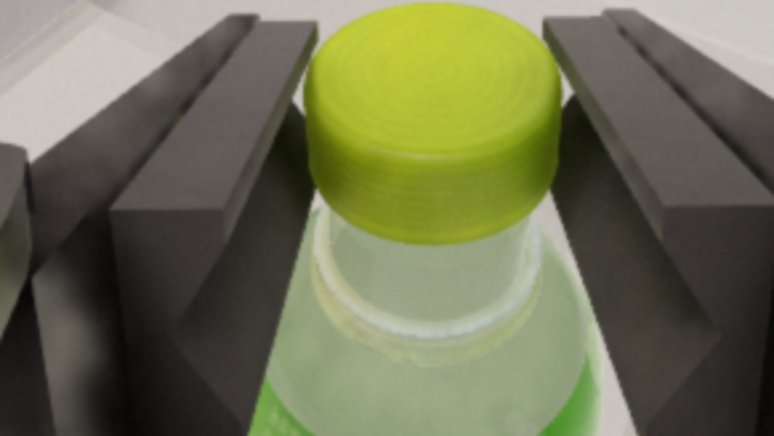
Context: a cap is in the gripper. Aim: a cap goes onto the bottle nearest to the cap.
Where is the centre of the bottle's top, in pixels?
[432, 182]

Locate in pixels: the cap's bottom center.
[432, 151]

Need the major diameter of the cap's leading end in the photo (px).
249 px

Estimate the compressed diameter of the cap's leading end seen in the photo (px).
171 px

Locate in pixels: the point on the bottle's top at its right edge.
[536, 191]

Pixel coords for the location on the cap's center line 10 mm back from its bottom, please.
[432, 89]

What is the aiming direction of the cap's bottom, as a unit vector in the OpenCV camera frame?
[0.04, 0.74, 0.67]

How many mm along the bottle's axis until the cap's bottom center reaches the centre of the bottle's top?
2.8 mm

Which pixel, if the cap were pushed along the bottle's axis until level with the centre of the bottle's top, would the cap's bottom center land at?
[431, 166]

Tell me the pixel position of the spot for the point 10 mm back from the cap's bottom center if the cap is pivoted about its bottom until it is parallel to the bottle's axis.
[436, 95]

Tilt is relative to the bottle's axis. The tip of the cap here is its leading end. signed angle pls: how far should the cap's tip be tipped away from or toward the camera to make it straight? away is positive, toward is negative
+6°

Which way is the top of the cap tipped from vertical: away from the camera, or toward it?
away

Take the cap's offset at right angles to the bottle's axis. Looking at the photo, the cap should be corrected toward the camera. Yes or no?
Yes

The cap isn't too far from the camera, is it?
Yes, it is.

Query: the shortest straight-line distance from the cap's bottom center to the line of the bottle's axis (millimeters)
2.7 mm
